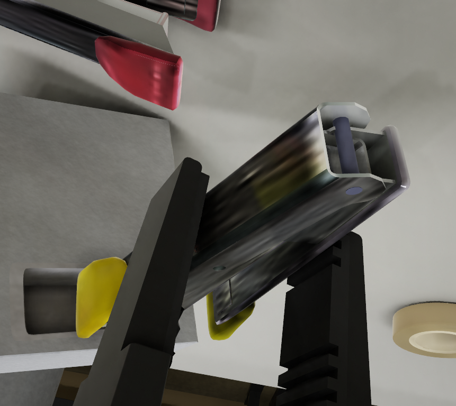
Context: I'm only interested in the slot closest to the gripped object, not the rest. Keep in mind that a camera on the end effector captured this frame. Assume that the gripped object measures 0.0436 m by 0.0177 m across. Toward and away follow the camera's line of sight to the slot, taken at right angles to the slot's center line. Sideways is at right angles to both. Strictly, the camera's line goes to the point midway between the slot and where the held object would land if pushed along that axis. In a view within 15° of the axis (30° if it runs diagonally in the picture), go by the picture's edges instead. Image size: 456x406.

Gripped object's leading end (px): (154, 308)
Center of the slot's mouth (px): (100, 298)
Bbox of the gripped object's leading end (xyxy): [73, 271, 226, 344]
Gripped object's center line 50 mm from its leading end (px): (241, 242)
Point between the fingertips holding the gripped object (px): (257, 219)
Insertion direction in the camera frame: [-0.54, 0.37, 0.76]
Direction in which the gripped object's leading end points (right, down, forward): [-0.47, 0.41, 0.78]
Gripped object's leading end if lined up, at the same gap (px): (128, 280)
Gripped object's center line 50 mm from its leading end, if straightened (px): (257, 252)
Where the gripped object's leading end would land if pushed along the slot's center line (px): (124, 324)

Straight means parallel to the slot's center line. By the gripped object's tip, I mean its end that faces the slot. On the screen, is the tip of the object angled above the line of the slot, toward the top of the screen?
No

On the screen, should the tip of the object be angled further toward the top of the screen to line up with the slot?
Yes

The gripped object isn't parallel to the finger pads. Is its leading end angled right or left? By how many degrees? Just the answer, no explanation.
0°

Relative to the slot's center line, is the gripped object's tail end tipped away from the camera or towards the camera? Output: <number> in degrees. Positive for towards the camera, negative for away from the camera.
3

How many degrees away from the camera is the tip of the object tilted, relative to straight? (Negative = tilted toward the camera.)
3°

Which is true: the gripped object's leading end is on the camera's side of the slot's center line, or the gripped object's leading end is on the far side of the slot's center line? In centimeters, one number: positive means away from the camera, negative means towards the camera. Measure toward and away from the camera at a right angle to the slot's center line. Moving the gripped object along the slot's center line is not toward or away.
0.2

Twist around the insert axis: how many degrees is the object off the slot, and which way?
7°, clockwise

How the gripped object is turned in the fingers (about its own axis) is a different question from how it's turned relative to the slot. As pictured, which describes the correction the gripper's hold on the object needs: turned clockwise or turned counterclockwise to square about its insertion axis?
It needs to be turned clockwise.
